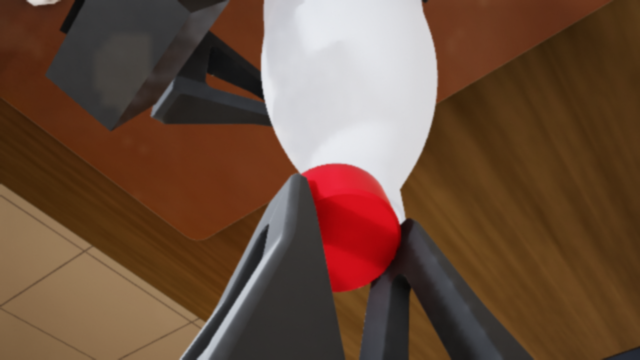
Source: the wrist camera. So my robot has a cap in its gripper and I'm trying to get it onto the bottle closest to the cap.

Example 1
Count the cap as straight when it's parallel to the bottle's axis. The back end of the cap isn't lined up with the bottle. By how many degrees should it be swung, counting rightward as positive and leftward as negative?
-8°

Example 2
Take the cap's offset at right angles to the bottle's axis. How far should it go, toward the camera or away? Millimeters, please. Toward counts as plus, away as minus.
-11.7 mm

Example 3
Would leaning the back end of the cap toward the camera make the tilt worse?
Yes

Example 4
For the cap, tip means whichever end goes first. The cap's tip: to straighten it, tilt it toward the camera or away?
Toward, by 12°.

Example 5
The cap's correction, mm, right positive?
8.8 mm

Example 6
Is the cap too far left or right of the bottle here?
left

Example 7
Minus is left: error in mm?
-8.8 mm
